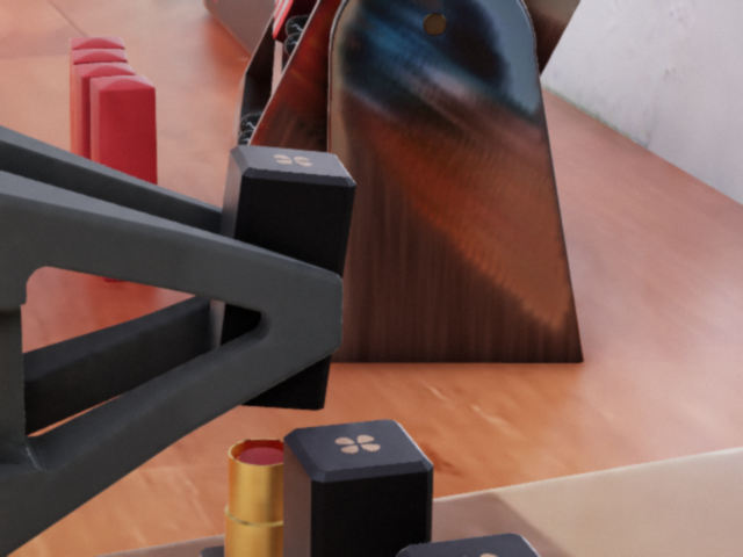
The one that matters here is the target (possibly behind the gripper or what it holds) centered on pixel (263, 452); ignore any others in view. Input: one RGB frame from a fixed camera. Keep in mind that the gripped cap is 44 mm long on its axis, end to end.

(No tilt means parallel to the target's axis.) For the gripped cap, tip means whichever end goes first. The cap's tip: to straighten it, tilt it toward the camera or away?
Away, by 2°.

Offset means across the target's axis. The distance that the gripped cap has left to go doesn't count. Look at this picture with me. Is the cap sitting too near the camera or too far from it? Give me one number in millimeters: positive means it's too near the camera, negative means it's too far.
-2.4 mm

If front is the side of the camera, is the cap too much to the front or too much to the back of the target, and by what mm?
Too much to the back, 2.4 mm.

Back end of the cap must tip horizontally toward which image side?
Left

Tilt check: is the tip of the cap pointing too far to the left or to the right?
left

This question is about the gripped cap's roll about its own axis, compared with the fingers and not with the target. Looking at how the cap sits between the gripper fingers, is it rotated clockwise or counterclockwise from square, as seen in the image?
Clockwise

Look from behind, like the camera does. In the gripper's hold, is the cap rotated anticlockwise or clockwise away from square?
It's rotated clockwise by 7 degrees.

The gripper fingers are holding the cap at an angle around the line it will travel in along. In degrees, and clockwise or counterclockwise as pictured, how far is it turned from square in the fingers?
7 degrees, clockwise
